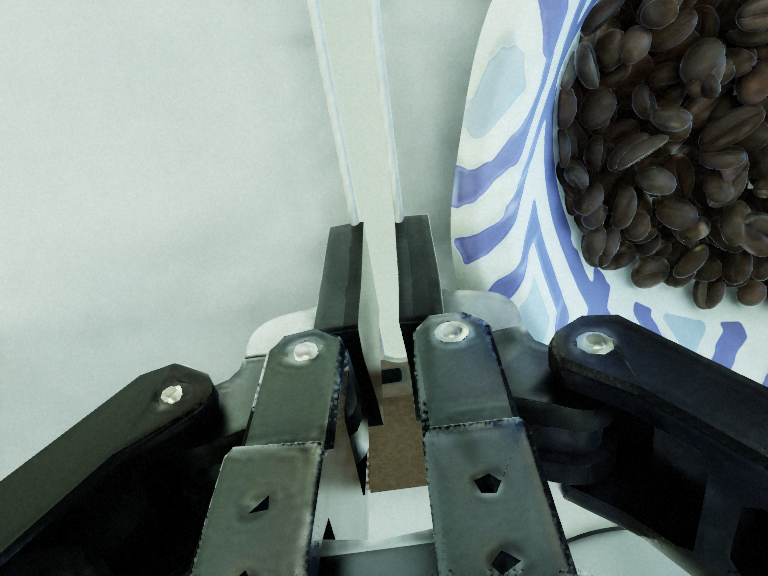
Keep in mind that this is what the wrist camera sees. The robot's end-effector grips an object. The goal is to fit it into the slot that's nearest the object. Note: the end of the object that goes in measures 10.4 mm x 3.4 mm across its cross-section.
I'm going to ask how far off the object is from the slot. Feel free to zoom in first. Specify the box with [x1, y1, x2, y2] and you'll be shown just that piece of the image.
[300, 250, 490, 440]
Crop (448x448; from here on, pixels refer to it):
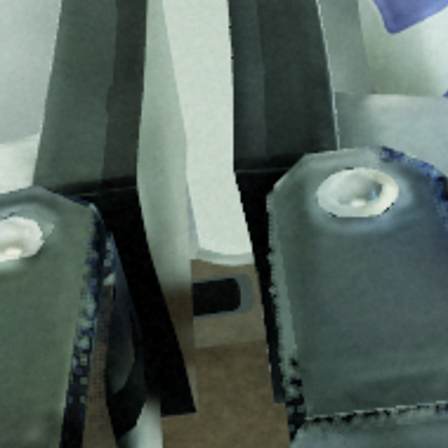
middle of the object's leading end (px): (235, 260)
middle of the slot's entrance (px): (182, 301)
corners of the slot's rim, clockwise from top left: (124, 293), (239, 276), (242, 309), (124, 326)
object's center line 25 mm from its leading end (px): (200, 43)
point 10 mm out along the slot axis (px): (166, 225)
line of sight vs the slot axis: 49 deg
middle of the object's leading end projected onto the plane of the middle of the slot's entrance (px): (245, 318)
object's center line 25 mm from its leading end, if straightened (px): (196, 43)
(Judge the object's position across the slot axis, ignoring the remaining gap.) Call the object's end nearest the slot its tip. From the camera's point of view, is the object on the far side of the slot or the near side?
The near side
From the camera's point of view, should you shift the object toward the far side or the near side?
The far side
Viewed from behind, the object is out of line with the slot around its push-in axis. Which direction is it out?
Clockwise
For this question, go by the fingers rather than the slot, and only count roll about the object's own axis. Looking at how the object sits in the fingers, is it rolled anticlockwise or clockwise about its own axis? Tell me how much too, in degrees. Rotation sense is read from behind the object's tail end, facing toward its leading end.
clockwise, 10 deg
